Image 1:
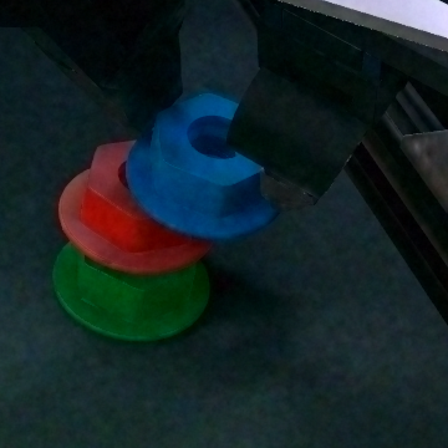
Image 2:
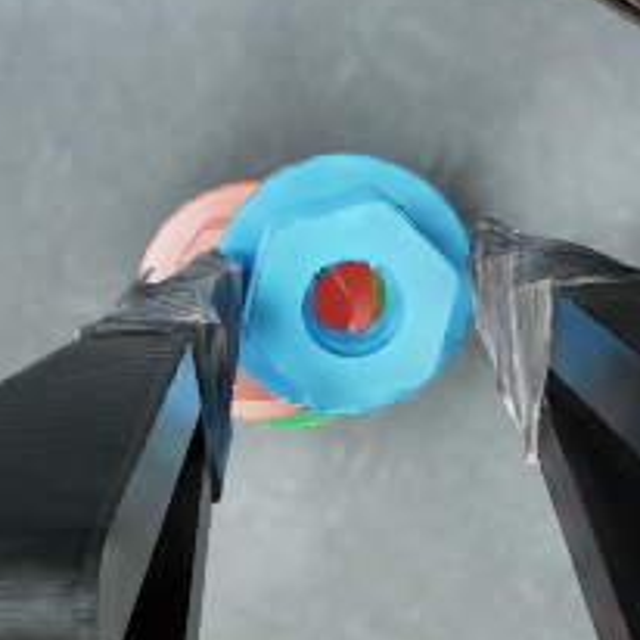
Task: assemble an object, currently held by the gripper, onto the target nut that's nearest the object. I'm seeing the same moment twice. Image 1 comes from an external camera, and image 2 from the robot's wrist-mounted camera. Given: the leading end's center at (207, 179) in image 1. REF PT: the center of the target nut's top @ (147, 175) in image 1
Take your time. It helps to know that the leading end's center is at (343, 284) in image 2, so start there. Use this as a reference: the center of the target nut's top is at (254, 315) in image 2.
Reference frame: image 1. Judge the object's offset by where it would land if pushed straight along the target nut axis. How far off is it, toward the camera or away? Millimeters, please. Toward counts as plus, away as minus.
+1.6 mm
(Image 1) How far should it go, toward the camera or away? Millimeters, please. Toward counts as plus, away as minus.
-1.6 mm
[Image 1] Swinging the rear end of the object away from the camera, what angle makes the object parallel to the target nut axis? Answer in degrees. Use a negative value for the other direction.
+4.4
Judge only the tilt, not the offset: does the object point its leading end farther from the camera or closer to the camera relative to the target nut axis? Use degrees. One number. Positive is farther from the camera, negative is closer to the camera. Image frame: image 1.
+4.4
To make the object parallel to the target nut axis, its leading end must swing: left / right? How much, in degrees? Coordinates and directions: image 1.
Left, 0.6 degrees
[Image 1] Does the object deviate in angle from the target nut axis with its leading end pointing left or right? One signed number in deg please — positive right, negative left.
+0.6
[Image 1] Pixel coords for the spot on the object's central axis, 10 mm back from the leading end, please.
(215, 146)
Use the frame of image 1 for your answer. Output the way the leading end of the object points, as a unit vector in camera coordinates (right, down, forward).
[-0.23, 0.69, 0.69]
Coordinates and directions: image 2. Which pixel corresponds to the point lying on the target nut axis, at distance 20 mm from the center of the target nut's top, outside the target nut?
(253, 346)
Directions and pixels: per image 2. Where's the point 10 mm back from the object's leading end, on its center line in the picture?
(351, 302)
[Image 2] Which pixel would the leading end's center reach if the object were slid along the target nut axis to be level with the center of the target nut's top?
(341, 279)
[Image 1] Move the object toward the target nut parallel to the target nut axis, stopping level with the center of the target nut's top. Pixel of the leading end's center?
(203, 193)
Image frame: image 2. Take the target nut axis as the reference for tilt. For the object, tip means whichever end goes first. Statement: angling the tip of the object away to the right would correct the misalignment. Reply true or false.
true
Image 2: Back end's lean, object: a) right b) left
a
